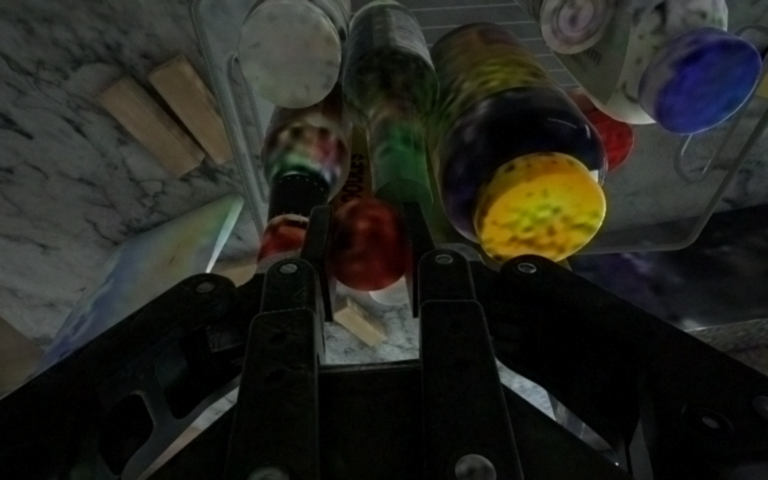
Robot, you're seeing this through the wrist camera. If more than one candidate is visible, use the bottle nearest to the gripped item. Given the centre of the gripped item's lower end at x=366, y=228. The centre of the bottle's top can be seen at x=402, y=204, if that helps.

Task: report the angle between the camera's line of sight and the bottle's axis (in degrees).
38
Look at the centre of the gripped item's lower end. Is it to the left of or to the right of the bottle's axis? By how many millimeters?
12.9 mm left
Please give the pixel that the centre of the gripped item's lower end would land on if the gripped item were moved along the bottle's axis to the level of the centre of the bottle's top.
x=366, y=210
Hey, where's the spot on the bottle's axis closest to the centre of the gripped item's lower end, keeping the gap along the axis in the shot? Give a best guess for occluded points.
x=404, y=221
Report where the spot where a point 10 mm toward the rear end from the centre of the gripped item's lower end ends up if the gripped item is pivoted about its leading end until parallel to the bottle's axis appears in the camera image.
x=367, y=248
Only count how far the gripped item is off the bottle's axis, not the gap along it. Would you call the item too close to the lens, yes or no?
No
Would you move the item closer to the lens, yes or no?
Yes
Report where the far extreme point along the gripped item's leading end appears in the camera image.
x=369, y=256
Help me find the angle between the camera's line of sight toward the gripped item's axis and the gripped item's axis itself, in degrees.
36
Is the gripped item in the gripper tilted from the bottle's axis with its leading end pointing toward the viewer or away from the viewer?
away
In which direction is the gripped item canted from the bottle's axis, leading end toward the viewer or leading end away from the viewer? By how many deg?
5° away
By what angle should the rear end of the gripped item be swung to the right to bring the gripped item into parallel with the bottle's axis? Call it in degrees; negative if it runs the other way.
-1
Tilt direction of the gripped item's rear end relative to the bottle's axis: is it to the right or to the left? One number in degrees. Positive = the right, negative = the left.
1
